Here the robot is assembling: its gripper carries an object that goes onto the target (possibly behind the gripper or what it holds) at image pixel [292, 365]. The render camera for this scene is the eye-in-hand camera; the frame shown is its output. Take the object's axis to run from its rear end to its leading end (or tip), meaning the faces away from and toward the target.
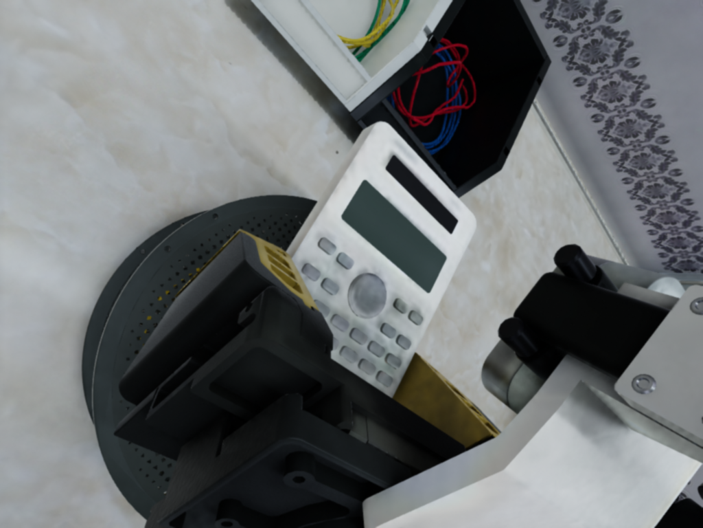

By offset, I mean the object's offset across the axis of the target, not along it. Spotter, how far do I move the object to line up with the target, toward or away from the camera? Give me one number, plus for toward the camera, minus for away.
-19.7 mm
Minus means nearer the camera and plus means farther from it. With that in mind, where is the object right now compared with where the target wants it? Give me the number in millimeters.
-19.7 mm
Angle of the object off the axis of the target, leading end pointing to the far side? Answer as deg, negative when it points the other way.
5
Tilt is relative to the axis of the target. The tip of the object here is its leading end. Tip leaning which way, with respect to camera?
Away from the camera.
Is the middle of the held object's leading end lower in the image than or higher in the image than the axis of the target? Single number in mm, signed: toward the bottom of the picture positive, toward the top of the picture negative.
-34.4
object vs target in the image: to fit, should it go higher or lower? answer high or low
low
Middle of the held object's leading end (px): (344, 309)
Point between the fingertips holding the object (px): (345, 313)
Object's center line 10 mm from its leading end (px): (355, 311)
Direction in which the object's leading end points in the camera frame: [-0.52, 0.02, 0.85]
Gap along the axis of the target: 62.4 mm
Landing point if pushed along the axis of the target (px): (281, 299)
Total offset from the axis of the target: 39.7 mm
